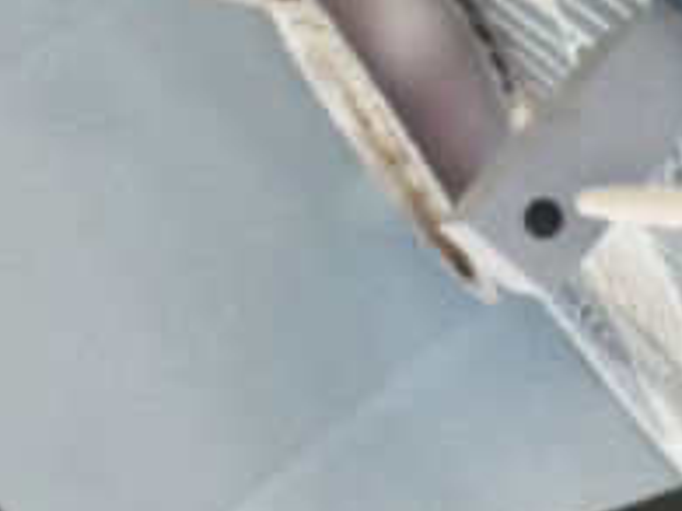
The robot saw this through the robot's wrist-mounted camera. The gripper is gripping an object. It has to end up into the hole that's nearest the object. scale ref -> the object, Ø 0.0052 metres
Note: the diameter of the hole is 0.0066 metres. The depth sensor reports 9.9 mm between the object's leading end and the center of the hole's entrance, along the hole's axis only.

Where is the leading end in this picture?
[585, 201]

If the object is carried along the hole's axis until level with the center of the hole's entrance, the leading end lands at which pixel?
[571, 204]

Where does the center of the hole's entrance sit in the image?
[543, 219]

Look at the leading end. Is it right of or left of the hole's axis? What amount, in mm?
Right, 4.5 mm

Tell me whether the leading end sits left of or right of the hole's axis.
Right

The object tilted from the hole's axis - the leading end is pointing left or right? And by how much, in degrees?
Left, 13°

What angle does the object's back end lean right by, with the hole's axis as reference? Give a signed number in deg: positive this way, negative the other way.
13

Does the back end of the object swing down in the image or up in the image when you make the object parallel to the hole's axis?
Up

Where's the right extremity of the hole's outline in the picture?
[563, 219]

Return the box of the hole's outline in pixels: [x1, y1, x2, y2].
[523, 198, 563, 239]

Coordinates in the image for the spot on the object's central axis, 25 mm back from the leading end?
[665, 206]

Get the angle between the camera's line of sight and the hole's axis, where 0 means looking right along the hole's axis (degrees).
11°

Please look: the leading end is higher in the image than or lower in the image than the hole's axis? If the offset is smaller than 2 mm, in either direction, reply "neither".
Higher

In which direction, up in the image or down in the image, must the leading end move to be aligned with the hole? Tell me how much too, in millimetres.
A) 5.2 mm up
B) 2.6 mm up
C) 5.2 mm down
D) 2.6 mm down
D

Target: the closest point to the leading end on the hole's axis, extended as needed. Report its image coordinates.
[556, 217]
